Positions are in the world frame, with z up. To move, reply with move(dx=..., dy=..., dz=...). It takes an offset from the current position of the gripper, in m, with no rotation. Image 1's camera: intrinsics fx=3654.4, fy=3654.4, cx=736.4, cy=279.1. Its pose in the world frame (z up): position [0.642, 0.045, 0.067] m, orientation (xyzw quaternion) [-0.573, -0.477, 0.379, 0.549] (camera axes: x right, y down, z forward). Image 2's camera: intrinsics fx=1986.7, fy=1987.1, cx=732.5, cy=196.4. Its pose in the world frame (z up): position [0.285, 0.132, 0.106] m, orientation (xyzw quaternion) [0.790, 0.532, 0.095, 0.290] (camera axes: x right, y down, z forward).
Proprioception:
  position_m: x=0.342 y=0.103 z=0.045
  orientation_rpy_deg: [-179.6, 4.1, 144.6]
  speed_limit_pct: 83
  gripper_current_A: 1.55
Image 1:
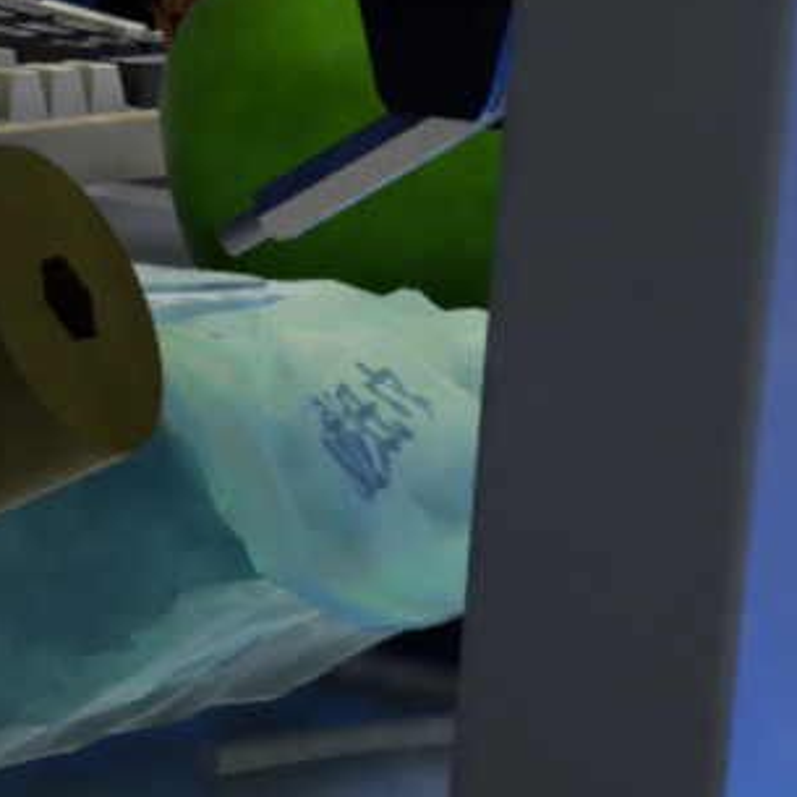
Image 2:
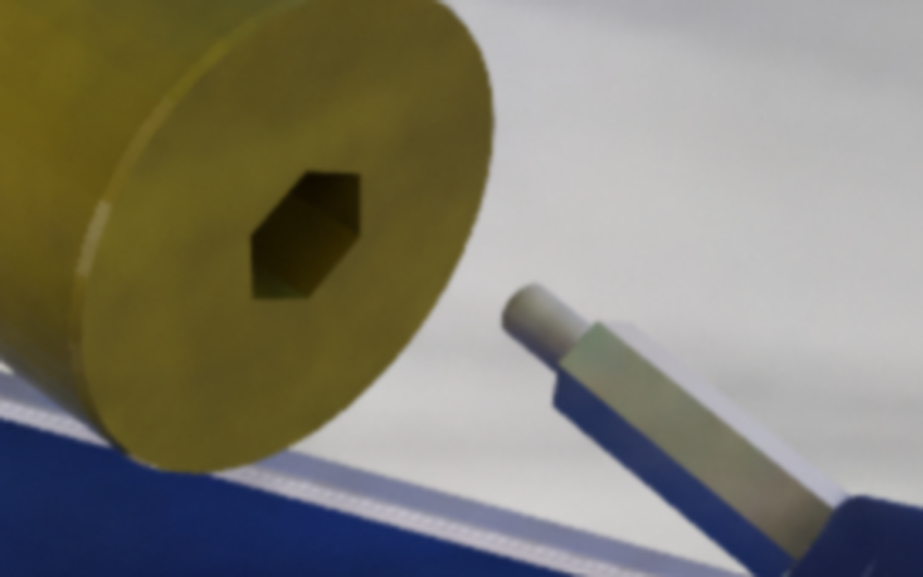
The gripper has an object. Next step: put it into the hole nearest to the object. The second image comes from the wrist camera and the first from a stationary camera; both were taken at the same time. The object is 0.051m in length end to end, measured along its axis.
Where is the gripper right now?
x=0.342 y=0.103 z=0.045

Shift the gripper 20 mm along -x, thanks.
move(dx=-0.020, dy=0.000, dz=0.000)

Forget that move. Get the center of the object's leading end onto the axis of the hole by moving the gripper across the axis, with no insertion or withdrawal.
move(dx=0.002, dy=-0.002, dz=0.001)
